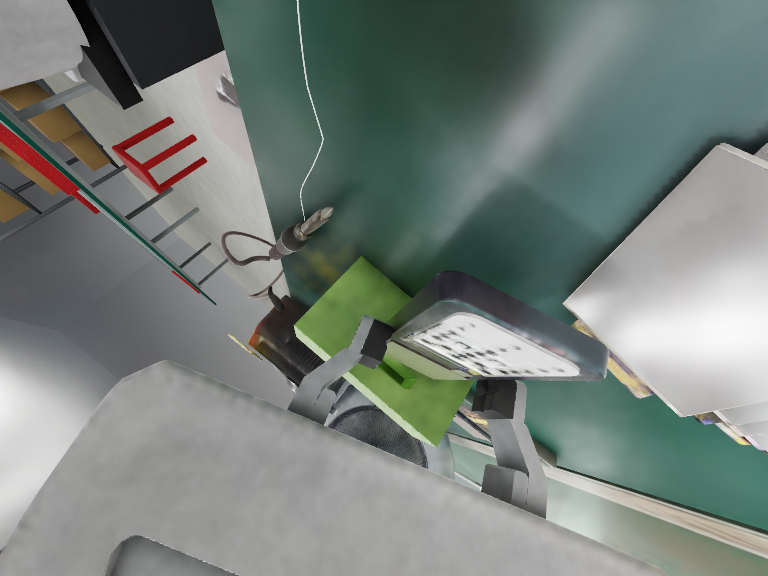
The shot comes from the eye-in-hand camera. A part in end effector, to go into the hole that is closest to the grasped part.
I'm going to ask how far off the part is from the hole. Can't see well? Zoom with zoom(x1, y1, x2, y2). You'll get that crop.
zoom(280, 120, 620, 460)
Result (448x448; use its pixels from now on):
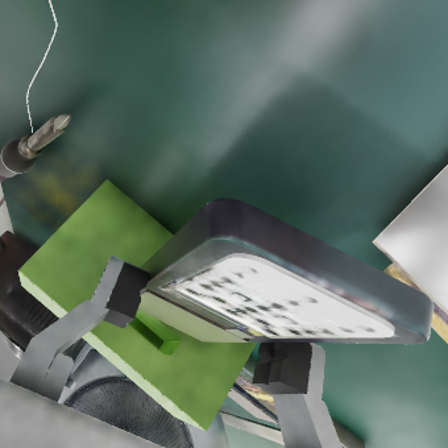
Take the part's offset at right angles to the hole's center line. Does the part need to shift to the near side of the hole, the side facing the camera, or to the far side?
near
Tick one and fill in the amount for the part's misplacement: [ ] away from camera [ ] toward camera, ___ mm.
Away from camera, 13.4 mm
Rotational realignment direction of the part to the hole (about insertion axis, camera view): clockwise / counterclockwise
clockwise
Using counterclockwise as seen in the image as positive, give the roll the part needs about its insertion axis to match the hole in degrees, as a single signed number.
-14
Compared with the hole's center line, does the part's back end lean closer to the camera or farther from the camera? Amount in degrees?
4° closer
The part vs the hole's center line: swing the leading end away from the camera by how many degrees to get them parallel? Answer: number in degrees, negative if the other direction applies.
-4
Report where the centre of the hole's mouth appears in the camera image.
(135, 315)
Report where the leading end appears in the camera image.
(162, 313)
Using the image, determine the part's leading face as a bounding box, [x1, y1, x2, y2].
[125, 288, 204, 338]
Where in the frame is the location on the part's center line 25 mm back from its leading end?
(176, 309)
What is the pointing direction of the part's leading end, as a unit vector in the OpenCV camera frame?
[-0.18, 0.30, 0.94]
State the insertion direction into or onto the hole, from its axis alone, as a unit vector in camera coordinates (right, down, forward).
[-0.25, 0.32, 0.92]
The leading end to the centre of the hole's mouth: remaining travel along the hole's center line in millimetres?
Can't tell exactly when looking along the axis: about 0 to 5 mm. A side view would settle it.
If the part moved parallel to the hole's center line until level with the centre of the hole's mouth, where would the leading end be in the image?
(161, 313)
